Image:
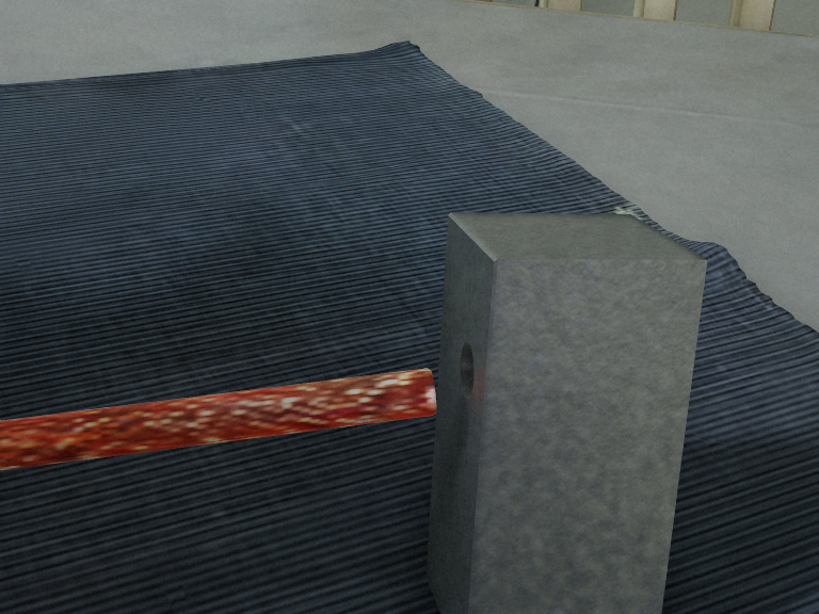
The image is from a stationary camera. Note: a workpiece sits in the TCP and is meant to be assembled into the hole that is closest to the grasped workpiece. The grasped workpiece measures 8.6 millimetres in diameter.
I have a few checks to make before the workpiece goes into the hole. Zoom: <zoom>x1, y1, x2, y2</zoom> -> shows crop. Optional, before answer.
<zoom>300, 260, 570, 530</zoom>
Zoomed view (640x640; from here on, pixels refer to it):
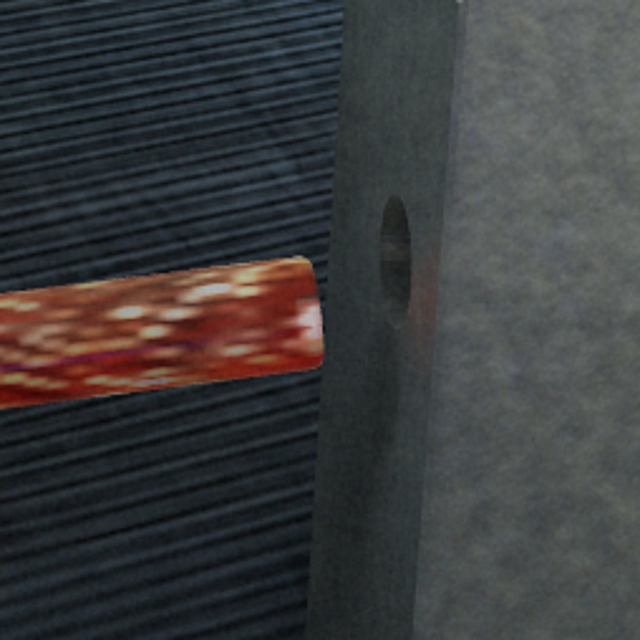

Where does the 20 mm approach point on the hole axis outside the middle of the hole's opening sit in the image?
[140, 265]

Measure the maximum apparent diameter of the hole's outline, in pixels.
135 px

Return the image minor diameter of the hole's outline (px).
32 px

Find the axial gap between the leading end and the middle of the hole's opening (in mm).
7.0 mm

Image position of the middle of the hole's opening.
[395, 261]

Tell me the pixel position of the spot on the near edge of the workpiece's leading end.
[321, 312]

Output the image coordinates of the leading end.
[314, 311]

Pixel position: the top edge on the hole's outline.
[393, 193]

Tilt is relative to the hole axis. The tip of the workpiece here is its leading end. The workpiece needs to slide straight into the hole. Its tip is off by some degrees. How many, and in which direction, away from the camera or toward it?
5 degrees, toward the camera.

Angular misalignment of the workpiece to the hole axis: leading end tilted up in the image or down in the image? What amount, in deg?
up, 6 degrees

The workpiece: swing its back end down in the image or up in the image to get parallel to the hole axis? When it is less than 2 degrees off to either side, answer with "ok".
up

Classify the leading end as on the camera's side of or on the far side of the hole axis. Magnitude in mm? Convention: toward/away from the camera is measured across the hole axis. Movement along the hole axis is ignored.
camera's side, 2.4 mm

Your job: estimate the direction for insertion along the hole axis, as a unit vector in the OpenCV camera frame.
[0.98, -0.01, 0.19]

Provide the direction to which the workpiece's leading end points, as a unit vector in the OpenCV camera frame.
[0.99, -0.12, 0.10]

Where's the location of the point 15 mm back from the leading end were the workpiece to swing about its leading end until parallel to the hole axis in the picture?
[119, 315]

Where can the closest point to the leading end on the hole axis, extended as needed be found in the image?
[307, 262]

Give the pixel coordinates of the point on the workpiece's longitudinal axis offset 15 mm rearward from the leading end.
[119, 336]

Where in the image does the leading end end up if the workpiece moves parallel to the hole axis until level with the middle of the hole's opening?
[403, 310]

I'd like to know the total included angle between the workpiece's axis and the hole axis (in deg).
8 degrees
